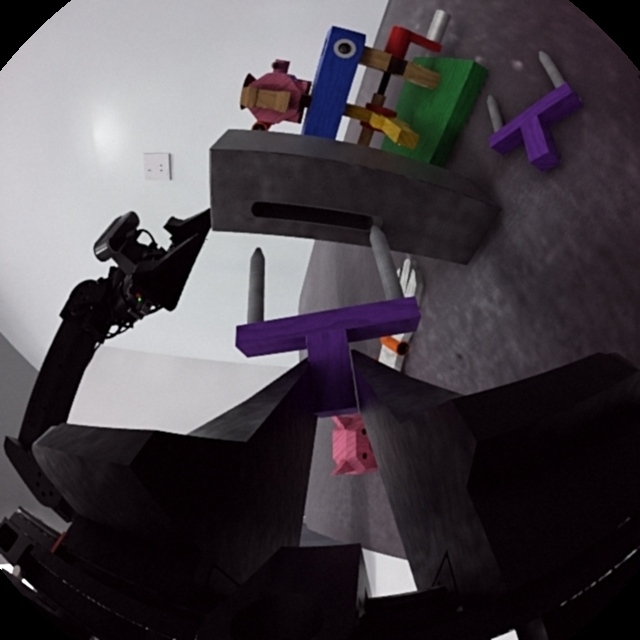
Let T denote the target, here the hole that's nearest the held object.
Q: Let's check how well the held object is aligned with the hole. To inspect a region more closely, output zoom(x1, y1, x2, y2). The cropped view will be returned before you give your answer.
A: zoom(60, 80, 420, 440)
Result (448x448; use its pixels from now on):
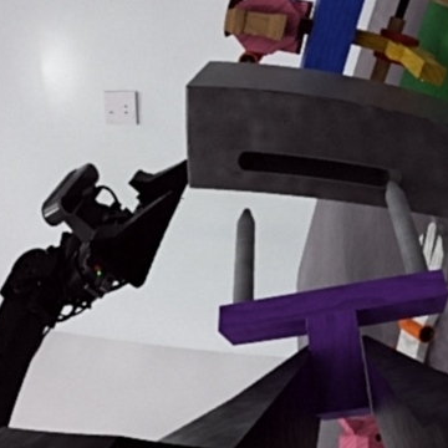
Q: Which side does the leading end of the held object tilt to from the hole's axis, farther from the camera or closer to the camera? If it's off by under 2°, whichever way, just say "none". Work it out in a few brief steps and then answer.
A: Leading end at (317, 195)
50 mm back along its center line: (332, 314)
If it were straight, that would be at (326, 300)
The difference has a component of 16.3 px farther from the camera
At about 2.08 px/mm, that's 16.3 / 2.08 = 7.8 mm
Its rear end leans asin(7.8 / 50) = 9° that way, so its leading end points closer to the camera
=> Closer
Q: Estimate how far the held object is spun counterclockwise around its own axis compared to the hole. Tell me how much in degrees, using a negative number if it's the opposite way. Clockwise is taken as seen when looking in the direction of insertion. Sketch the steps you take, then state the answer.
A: Across its leading end, its midline runs from (242, 210) to (395, 182)
Matched to the hole, that would run from (238, 191) to (390, 202)
So it's rolled about 21° counterclockwise
=> 21
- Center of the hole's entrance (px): (316, 168)
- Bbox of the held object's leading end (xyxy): [241, 179, 395, 213]
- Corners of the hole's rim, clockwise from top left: (238, 150), (393, 170), (386, 188), (237, 170)
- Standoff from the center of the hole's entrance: 19.2 mm
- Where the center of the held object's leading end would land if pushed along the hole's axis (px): (315, 169)
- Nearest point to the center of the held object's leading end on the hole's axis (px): (318, 193)
